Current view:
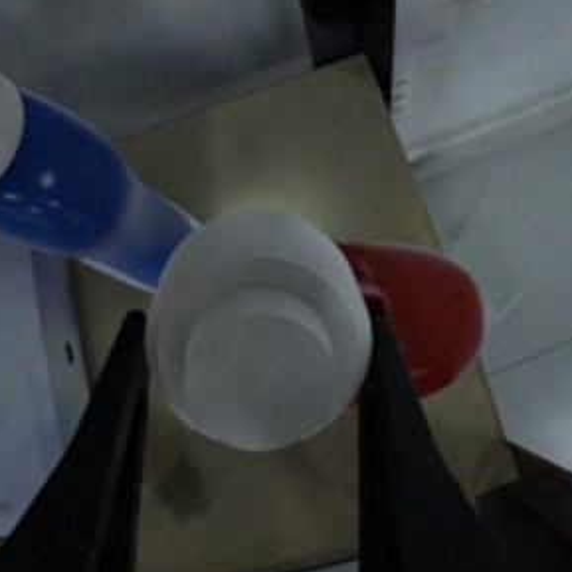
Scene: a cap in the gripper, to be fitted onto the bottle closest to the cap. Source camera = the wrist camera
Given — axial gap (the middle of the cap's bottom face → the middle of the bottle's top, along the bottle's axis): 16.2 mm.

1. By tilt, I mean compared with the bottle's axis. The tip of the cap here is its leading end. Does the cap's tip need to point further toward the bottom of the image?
Yes

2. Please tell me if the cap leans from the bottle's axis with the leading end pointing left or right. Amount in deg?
left, 9°

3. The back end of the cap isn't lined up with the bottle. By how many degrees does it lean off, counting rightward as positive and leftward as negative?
+9°

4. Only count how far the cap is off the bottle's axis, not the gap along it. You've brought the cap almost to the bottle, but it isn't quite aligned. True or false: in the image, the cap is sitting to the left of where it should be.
True

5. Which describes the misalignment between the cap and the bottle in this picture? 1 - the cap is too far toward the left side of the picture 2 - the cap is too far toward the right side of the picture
1

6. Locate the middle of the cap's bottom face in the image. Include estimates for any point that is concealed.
[257, 314]

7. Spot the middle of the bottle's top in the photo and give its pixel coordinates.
[311, 318]

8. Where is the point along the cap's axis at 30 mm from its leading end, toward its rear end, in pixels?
[258, 377]

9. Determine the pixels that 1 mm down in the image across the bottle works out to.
4.1

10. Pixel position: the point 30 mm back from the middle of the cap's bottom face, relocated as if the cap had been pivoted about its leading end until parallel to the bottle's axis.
[228, 300]

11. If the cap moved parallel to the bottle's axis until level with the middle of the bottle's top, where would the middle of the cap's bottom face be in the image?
[268, 319]
